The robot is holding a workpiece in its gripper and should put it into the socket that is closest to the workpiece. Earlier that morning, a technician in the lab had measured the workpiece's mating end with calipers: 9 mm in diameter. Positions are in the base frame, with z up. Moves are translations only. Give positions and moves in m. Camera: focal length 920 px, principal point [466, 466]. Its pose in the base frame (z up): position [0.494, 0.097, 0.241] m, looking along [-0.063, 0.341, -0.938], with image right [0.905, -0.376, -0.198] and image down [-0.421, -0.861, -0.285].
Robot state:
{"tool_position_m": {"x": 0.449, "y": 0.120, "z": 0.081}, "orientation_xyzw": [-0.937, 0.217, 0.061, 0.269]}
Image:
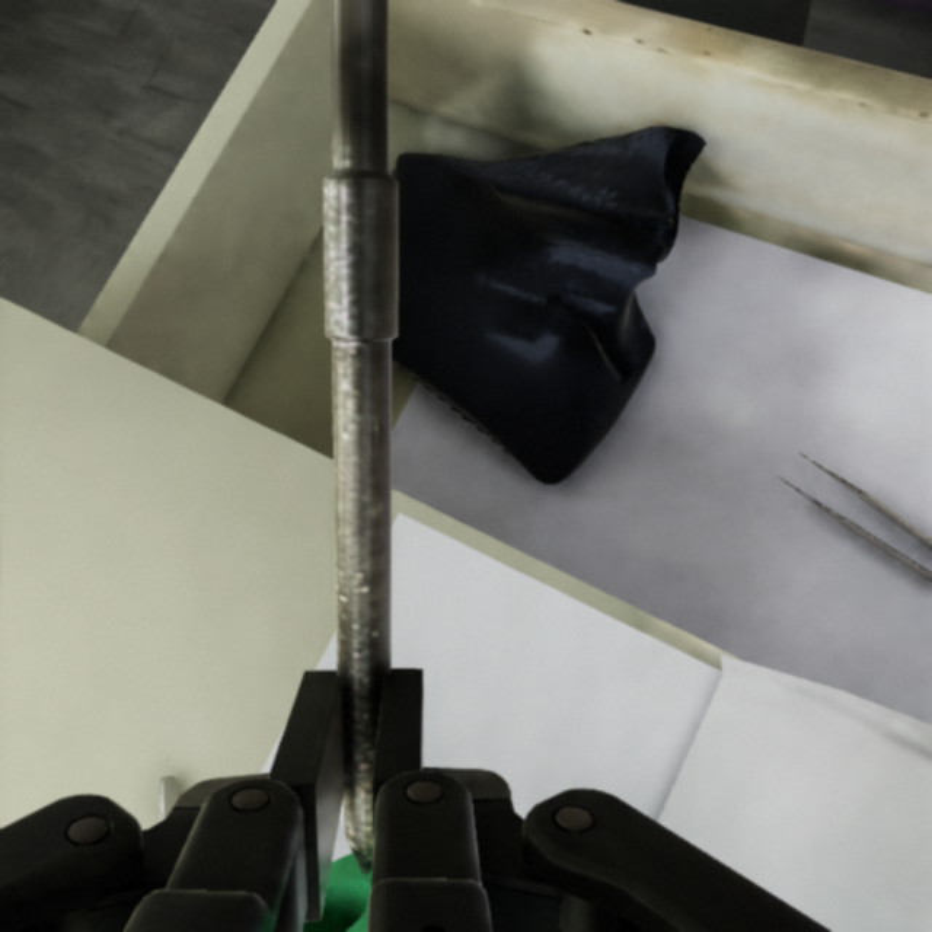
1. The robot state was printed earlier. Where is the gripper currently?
{"x": 0.449, "y": 0.120, "z": 0.081}

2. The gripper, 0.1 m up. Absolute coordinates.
{"x": 0.449, "y": 0.120, "z": 0.181}
